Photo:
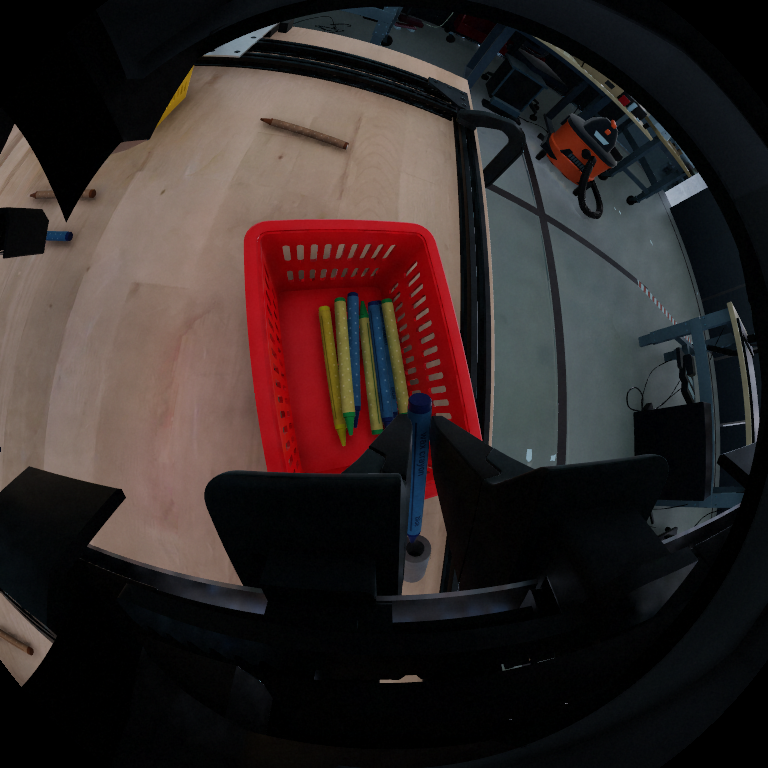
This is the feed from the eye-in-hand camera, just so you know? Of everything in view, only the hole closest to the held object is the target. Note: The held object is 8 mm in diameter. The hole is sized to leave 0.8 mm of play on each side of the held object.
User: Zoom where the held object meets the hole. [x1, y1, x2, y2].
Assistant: [370, 500, 470, 600]
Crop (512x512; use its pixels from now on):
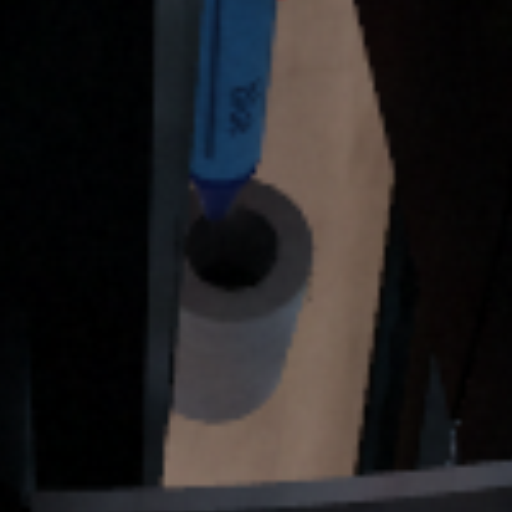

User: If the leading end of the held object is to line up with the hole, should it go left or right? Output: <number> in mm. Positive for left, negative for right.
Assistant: -2

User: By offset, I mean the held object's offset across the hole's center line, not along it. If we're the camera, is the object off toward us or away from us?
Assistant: away from us

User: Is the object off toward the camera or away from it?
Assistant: away

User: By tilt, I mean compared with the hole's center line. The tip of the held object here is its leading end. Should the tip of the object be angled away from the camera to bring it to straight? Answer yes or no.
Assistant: yes

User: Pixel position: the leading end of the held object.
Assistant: (215, 214)

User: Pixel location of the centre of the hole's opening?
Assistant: (232, 247)

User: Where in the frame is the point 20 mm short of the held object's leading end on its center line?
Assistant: (222, 112)

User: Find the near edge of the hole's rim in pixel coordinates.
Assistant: (226, 290)

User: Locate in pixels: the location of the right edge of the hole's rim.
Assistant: (279, 252)

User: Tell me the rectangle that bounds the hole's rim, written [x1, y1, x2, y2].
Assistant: [185, 205, 279, 290]

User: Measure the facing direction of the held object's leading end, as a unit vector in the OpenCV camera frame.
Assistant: [0.03, 0.83, 0.55]

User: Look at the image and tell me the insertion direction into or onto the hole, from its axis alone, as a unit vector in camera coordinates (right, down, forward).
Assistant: [0.03, 0.77, 0.64]

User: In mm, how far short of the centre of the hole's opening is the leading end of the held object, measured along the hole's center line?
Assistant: 2 mm

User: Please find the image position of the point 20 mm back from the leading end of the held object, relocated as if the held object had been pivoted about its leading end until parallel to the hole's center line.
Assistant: (225, 133)

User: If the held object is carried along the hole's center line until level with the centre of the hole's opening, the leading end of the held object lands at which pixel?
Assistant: (214, 221)
